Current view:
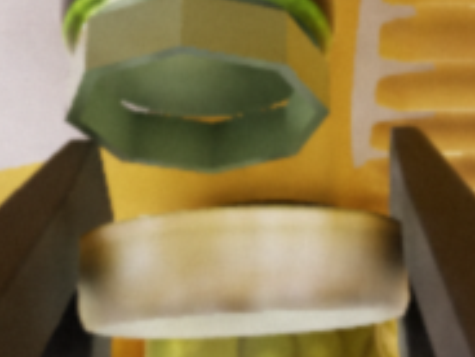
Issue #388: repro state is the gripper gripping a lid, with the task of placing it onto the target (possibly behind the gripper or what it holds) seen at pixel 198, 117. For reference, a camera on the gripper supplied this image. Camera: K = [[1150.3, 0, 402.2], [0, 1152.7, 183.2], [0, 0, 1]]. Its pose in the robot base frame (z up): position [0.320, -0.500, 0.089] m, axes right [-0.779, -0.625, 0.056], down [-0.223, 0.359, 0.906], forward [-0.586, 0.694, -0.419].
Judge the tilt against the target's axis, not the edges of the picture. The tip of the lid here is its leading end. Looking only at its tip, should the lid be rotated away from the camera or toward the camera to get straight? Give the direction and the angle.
Away from the camera, 14°

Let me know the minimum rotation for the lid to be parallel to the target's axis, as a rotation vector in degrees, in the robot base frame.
[10, 9, 0]

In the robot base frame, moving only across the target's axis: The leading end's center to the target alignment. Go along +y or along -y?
+y

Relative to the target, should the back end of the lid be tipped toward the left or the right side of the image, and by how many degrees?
Toward the left side, 2 degrees

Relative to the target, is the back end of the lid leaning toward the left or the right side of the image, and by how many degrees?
Toward the right side, 2 degrees

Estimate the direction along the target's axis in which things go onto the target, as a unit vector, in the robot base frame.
[0.00, 0.00, -1.00]

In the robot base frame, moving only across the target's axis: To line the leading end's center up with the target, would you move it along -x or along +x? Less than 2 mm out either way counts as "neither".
+x

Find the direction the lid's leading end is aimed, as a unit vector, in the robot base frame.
[0.15, -0.18, -0.97]

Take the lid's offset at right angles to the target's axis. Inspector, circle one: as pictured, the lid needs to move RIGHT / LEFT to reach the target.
Left

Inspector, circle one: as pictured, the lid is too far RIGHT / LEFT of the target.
Right

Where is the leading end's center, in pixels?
[244, 234]

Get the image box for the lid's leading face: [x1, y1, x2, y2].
[77, 204, 405, 257]

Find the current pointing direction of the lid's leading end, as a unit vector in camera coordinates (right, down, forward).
[-0.06, -0.98, 0.19]

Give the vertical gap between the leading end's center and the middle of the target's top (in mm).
12.9 mm

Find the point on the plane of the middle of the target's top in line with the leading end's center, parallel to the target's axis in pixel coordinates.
[244, 120]

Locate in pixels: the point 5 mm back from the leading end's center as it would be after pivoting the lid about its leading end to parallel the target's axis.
[244, 280]

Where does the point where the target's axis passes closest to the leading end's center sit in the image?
[195, 232]
